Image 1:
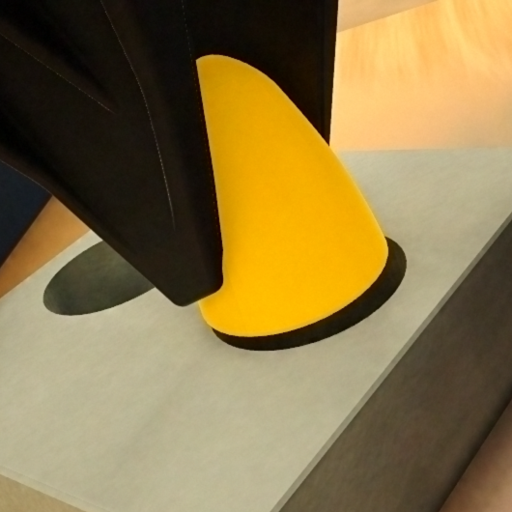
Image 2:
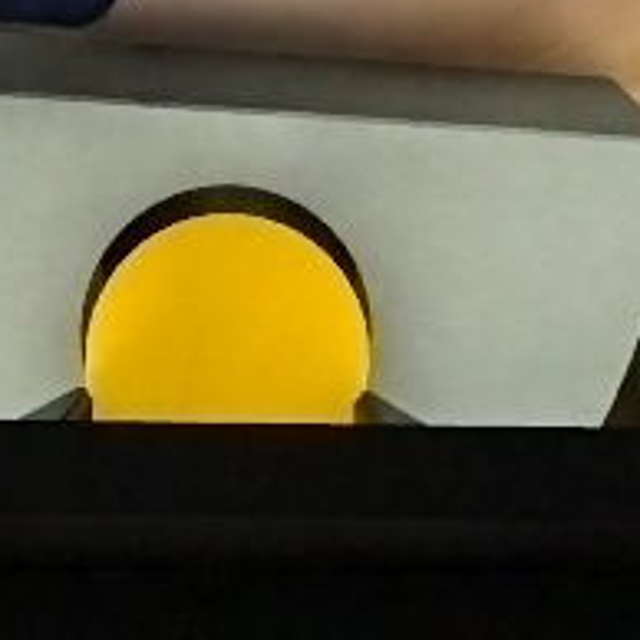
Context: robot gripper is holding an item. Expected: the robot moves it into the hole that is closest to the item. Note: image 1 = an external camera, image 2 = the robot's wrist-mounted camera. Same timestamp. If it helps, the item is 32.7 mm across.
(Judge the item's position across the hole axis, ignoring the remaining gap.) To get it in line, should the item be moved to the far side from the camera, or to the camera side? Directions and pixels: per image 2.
To the camera side, 1.6 mm.
